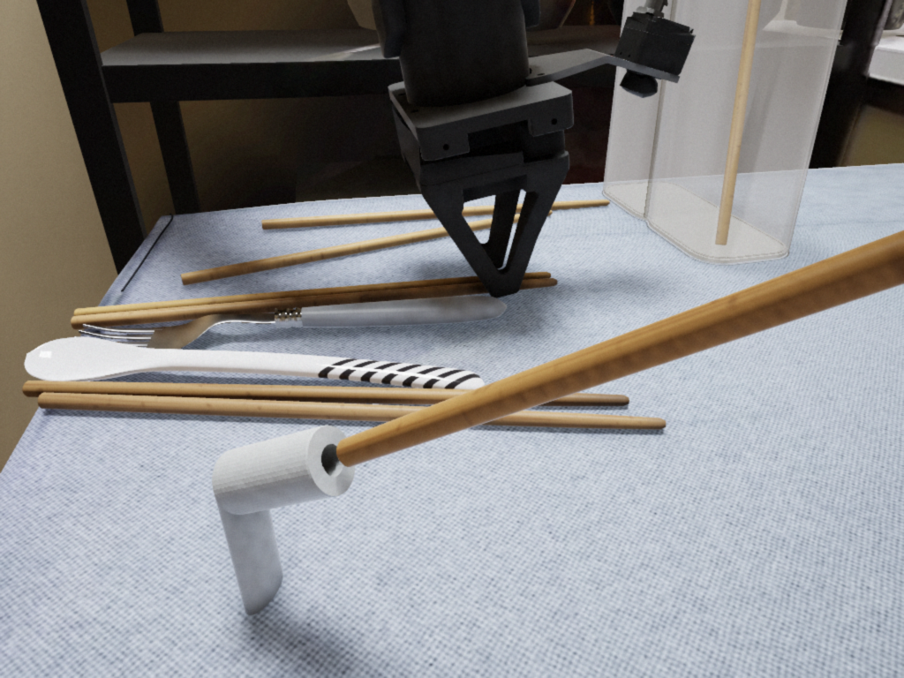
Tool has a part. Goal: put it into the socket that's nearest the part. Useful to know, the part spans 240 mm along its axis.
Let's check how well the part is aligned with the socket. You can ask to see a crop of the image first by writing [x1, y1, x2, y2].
[310, 390, 460, 540]
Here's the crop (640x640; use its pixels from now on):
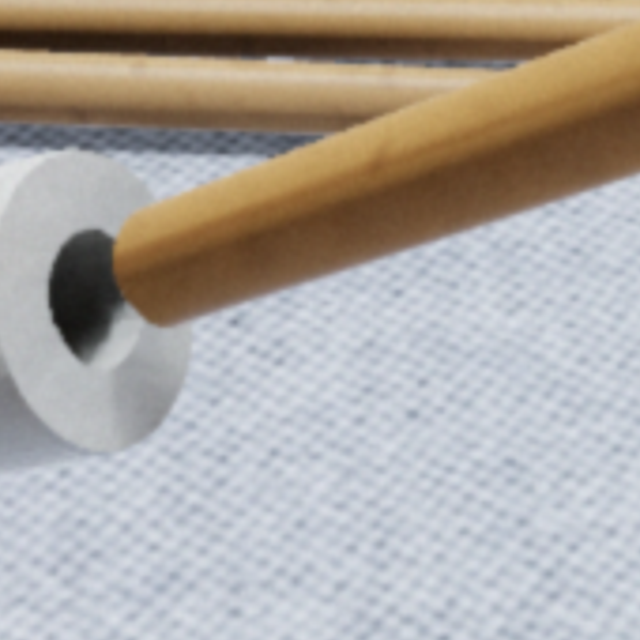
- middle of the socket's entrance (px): [96, 298]
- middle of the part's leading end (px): [152, 268]
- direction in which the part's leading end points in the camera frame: [-0.77, 0.34, 0.54]
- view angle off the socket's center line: 50°
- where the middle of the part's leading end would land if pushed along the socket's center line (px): [101, 280]
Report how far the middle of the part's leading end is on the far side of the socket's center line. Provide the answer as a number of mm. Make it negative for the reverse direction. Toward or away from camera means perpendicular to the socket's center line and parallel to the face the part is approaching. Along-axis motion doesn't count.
+1
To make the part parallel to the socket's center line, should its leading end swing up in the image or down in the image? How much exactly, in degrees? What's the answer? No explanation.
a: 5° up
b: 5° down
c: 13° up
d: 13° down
a
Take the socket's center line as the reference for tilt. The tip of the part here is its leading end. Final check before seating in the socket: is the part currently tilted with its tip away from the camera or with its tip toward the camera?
It is tilted with its tip 6° away from the camera.
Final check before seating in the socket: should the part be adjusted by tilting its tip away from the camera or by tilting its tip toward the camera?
It should be adjusted by tilting its tip 6° toward the camera.
